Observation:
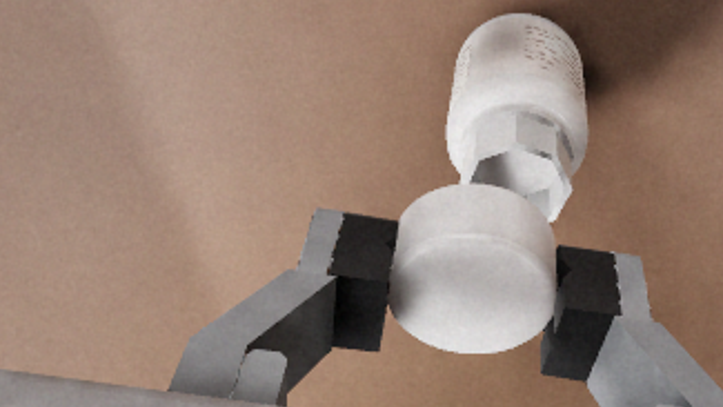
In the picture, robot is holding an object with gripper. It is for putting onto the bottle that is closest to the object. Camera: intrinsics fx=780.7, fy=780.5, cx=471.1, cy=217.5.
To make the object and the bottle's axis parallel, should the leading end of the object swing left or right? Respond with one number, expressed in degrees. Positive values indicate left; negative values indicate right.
-1
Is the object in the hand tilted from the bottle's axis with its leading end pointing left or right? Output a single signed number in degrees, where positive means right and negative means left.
-1
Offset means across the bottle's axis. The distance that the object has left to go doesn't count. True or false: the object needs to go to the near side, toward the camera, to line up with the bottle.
False
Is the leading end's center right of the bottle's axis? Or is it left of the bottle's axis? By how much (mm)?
left, 7.5 mm
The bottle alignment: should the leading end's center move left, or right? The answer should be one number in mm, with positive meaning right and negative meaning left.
+7.5
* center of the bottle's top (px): [515, 189]
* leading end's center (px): [474, 244]
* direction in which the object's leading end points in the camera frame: [0.05, -0.66, 0.75]
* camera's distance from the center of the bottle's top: 16.9 cm
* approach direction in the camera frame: [0.06, -0.64, 0.77]
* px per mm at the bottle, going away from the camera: 3.7
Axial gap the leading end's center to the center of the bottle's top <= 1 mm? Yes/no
no
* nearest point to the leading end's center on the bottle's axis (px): [513, 274]
